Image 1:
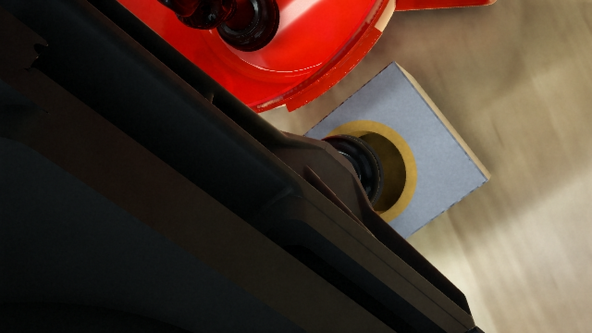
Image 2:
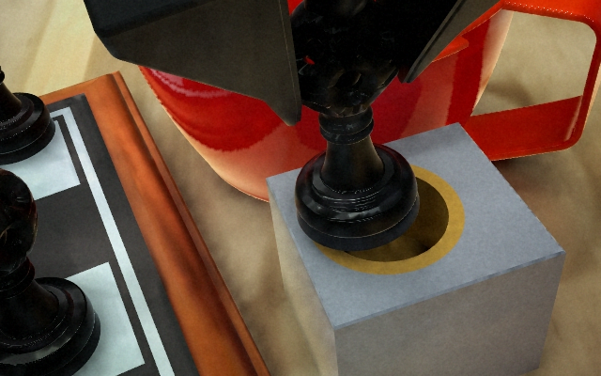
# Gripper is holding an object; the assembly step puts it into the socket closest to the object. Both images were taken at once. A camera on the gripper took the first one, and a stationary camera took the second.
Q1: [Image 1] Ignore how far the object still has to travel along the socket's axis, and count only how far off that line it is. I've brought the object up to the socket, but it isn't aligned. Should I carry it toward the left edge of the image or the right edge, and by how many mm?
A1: The right edge, 6.7 mm

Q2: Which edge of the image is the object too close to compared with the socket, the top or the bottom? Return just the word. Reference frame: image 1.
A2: bottom

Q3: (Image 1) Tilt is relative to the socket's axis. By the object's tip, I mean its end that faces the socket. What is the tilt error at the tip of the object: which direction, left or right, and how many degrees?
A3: Right, 4°
